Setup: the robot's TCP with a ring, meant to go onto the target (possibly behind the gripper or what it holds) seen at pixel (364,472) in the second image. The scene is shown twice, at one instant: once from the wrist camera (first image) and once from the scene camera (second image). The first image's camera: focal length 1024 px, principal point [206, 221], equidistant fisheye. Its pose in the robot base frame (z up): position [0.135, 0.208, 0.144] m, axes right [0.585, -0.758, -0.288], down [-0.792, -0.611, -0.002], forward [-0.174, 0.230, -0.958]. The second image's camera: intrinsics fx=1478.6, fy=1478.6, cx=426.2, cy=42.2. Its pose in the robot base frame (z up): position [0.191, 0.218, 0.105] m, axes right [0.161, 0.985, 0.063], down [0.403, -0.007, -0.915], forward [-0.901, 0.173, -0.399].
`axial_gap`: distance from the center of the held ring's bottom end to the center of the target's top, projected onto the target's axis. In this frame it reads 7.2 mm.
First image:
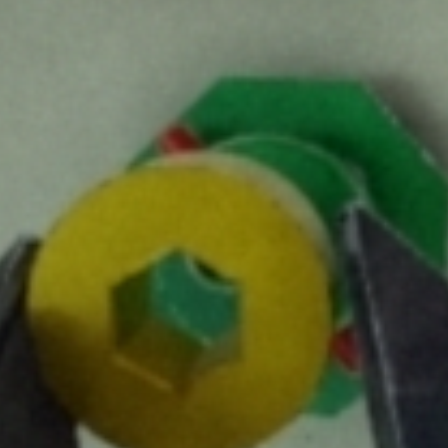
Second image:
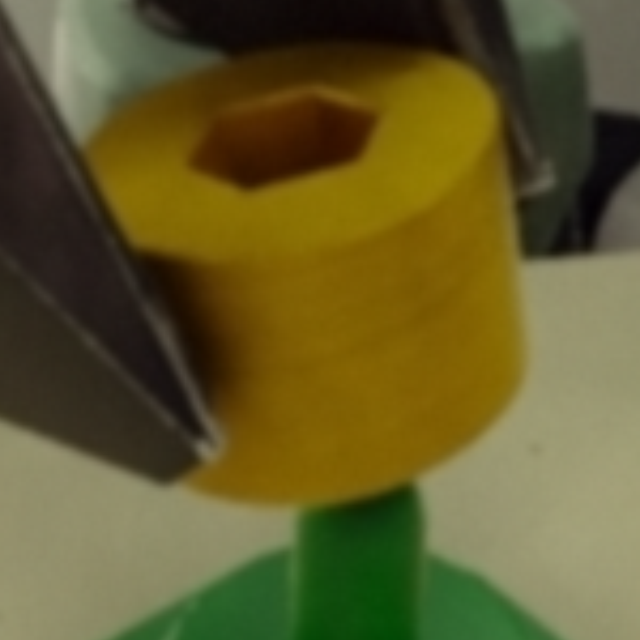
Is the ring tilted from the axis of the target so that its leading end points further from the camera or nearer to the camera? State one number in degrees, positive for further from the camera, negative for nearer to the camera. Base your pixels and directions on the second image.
1
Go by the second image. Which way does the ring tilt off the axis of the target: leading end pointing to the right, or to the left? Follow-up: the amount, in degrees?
Right, 11 degrees
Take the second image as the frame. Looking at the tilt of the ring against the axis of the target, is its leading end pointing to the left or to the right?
Right
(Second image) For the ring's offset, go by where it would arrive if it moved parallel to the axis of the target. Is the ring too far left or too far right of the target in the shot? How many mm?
Left, 2.6 mm
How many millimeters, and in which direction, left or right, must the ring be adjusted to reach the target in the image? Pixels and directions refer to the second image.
2.6 mm, right
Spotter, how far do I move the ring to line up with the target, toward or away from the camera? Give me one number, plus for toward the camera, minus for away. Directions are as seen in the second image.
+1.5 mm
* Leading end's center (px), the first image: [205, 282]
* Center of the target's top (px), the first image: [218, 251]
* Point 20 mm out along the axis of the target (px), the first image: [154, 257]
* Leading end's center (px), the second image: [328, 366]
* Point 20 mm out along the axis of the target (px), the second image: [379, 205]
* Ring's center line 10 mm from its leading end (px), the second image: [302, 234]
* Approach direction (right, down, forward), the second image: [-0.06, 0.91, 0.40]
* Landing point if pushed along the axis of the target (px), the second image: [324, 456]
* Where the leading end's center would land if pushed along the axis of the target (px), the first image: [225, 279]
